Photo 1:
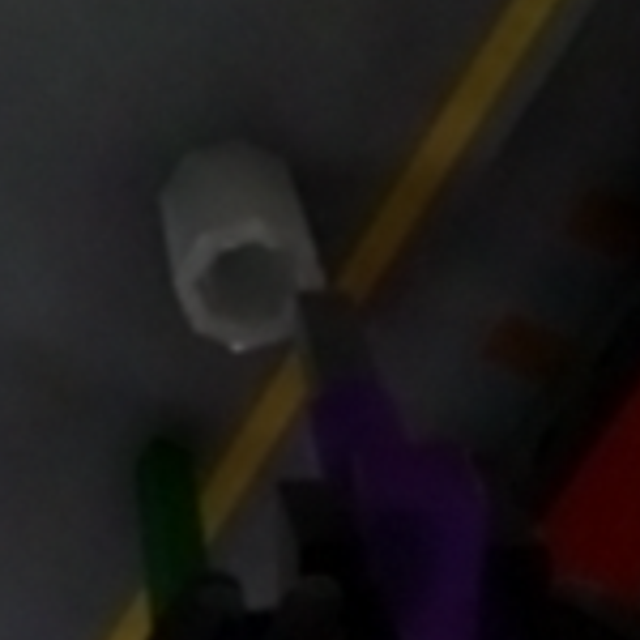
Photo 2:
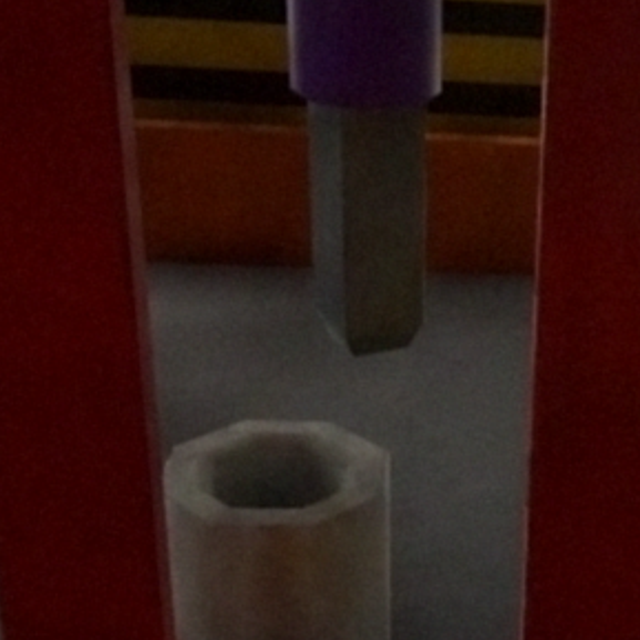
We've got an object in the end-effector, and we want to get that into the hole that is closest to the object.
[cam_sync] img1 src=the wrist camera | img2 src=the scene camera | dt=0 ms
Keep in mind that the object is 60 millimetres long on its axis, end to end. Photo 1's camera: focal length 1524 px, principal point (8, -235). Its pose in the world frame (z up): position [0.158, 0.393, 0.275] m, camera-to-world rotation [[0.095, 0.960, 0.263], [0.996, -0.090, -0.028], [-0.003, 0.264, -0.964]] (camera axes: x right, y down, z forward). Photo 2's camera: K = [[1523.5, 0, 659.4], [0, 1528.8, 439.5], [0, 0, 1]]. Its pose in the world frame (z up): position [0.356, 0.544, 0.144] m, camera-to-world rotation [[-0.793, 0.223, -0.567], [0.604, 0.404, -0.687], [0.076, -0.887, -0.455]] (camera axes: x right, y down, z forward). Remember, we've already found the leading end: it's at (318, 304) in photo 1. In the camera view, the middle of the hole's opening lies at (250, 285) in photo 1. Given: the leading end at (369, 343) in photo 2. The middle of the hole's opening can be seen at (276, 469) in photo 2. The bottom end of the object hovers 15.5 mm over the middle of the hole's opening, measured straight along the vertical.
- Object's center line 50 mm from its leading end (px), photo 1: (401, 575)
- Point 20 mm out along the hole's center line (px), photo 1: (271, 368)
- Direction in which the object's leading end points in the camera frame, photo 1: [0.01, -0.26, 0.96]
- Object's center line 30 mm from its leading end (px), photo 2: (365, 23)
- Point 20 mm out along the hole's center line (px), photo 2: (268, 283)
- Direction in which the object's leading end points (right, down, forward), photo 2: [-0.07, 0.89, 0.45]
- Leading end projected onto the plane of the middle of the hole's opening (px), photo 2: (371, 485)
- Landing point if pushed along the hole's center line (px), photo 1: (298, 243)
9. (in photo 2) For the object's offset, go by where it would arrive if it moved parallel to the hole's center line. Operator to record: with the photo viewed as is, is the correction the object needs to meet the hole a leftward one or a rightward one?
Leftward
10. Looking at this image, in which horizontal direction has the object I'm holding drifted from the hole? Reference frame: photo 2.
To the right.
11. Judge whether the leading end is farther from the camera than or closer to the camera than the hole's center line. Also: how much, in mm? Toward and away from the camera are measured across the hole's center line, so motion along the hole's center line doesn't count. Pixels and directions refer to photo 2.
Closer, 4 mm
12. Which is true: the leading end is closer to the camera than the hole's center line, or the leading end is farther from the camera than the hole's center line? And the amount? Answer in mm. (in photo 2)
Closer, 4 mm
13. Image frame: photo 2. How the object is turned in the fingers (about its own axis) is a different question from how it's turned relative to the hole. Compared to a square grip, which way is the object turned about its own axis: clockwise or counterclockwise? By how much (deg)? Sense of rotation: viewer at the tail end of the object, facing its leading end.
Counterclockwise, 1°
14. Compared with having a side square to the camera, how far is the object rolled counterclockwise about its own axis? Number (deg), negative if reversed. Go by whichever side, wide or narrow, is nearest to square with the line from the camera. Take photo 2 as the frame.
23
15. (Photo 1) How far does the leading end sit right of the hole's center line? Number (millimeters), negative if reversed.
9
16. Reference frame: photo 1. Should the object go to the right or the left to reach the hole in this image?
The left
